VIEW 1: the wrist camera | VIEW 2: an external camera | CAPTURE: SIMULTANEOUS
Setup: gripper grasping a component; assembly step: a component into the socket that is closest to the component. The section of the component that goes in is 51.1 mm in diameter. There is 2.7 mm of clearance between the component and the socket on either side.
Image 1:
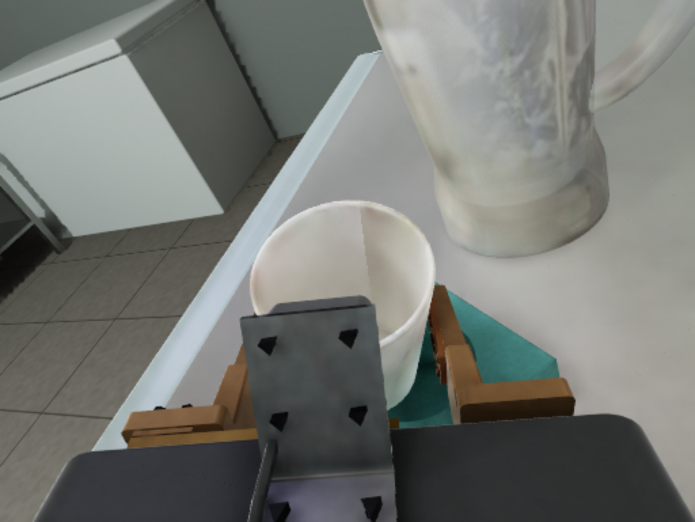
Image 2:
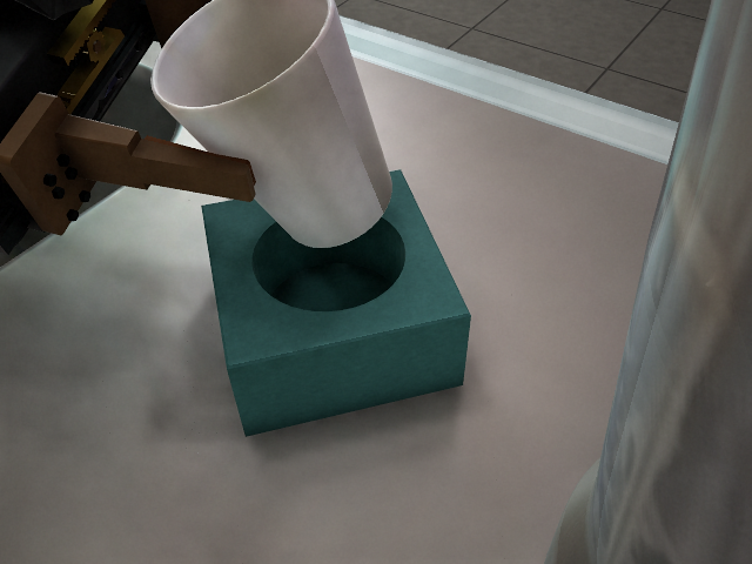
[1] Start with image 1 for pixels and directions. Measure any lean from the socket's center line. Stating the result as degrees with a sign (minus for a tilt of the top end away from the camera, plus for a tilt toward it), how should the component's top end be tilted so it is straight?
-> -20°

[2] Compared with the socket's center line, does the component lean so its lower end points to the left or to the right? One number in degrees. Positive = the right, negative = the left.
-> -7
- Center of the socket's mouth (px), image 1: (412,366)
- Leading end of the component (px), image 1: (366,366)
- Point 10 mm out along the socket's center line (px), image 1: (405,352)
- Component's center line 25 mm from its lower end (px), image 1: (359,341)
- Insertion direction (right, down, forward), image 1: [0.36, 0.74, 0.57]
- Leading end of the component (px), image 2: (338,202)
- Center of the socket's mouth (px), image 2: (328,254)
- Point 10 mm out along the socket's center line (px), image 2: (327,234)
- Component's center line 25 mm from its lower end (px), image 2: (310,156)
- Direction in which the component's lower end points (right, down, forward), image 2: [0.35, 0.56, 0.75]
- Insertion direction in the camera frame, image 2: [0.02, 0.69, 0.72]
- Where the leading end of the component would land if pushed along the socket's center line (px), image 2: (339,221)
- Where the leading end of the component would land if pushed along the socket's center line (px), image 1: (373,379)

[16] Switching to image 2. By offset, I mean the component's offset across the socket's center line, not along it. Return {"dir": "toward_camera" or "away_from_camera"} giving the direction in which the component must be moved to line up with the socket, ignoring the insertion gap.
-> {"dir": "toward_camera"}

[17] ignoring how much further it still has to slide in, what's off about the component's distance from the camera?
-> it's too far
